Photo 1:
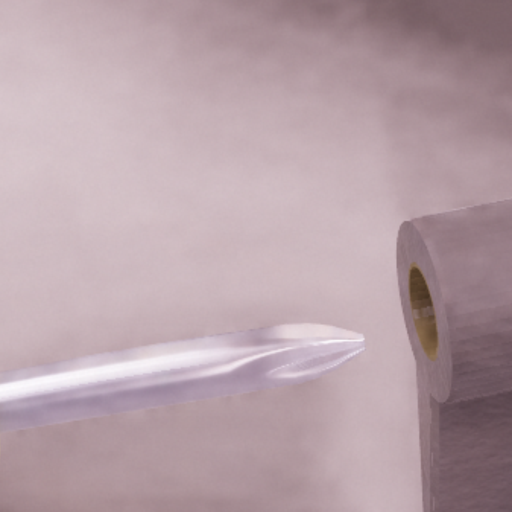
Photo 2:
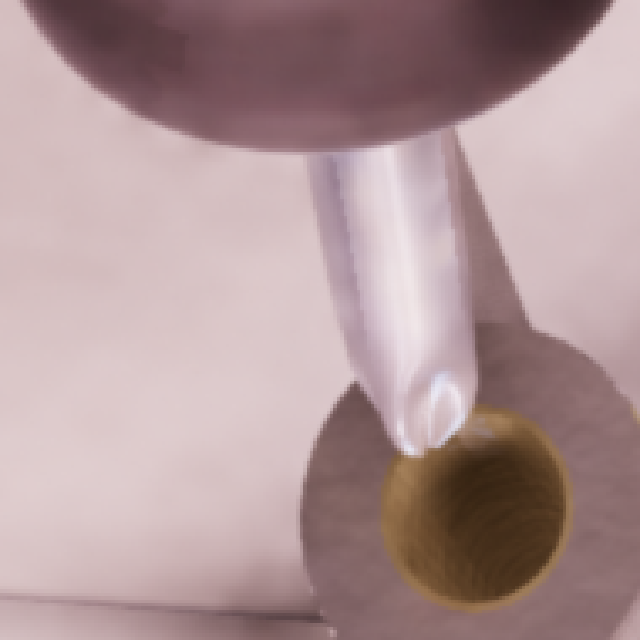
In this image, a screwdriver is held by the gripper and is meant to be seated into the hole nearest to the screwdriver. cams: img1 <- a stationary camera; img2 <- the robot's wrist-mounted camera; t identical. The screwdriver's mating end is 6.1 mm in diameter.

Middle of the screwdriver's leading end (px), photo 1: x=364, y=342
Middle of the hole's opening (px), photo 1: x=423, y=312
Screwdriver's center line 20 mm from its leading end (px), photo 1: x=161, y=375
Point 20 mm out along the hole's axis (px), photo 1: x=219, y=353
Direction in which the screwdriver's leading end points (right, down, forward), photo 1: [0.97, -0.16, -0.15]
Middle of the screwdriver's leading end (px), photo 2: x=423, y=440
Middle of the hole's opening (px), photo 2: x=475, y=505
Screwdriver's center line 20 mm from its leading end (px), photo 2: x=388, y=214
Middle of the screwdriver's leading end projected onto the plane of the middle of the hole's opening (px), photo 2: x=452, y=478
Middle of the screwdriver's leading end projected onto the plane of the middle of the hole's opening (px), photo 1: x=425, y=329
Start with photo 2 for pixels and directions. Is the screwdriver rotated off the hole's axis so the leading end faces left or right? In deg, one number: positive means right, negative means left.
-9
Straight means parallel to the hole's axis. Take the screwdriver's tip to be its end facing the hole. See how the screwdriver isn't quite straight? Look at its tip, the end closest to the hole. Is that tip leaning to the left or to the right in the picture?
Left
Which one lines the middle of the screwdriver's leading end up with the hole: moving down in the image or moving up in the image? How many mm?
Down, 1.4 mm
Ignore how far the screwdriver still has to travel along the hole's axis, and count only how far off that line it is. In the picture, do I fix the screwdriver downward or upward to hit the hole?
Fix it downward in the picture.
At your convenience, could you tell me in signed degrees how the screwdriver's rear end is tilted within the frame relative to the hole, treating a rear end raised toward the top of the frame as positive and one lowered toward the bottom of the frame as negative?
+9°
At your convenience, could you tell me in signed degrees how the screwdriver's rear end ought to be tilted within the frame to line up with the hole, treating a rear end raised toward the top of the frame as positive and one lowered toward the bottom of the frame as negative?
-9°
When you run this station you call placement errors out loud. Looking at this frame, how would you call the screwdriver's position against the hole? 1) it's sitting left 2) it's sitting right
1
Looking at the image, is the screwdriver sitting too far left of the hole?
Yes
